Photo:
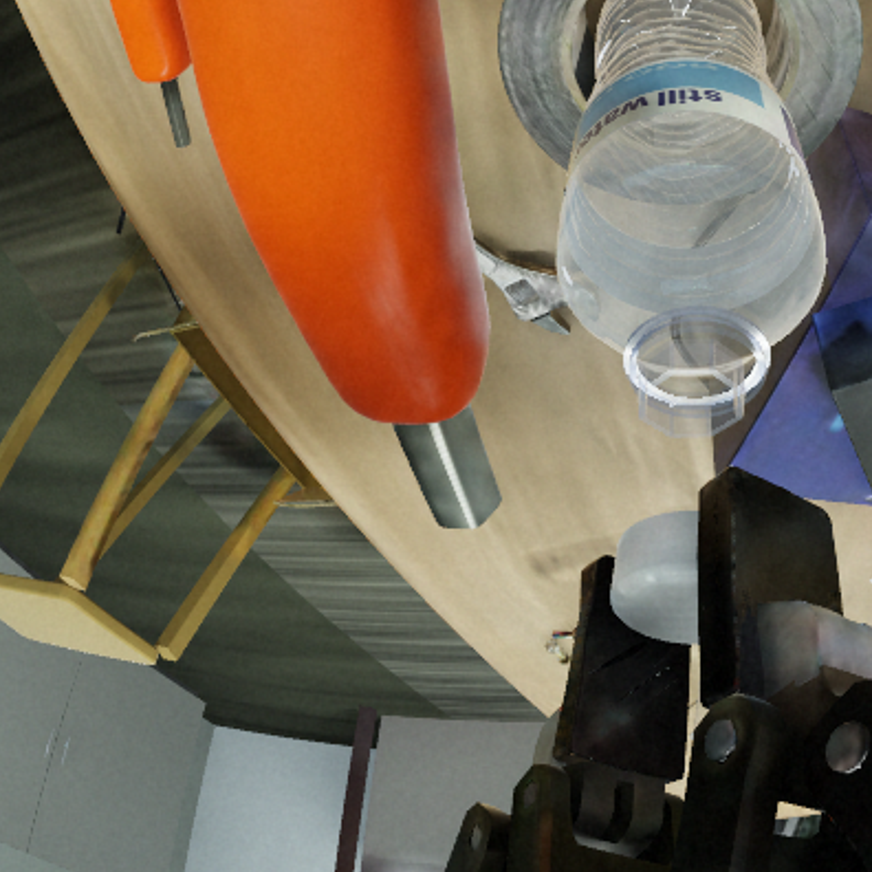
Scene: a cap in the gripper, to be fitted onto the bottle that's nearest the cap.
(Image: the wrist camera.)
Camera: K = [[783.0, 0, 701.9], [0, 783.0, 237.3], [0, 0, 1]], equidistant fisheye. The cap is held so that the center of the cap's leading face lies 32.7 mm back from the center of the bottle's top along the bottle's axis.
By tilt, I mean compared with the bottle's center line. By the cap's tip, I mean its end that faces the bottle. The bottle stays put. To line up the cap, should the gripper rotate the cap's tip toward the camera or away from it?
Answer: Rotate the tip 3° toward the camera.
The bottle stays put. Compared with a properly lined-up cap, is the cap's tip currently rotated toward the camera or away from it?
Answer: The tip is rotated 3° away from the camera.
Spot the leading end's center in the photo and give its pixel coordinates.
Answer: (697, 554)
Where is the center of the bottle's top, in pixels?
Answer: (690, 405)
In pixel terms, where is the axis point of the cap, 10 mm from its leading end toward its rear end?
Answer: (696, 607)
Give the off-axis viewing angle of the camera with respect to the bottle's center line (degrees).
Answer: 50 deg
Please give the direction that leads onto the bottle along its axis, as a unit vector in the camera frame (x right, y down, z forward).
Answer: [-0.04, -0.62, 0.79]
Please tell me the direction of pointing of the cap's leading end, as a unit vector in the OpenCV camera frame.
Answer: [0.01, -0.58, 0.82]
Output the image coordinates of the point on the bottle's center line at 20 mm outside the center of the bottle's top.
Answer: (693, 492)
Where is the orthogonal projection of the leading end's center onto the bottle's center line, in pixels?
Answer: (696, 555)
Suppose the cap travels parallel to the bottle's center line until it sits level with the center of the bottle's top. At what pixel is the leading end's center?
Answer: (691, 404)
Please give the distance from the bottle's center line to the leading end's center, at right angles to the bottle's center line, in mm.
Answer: 0.3 mm
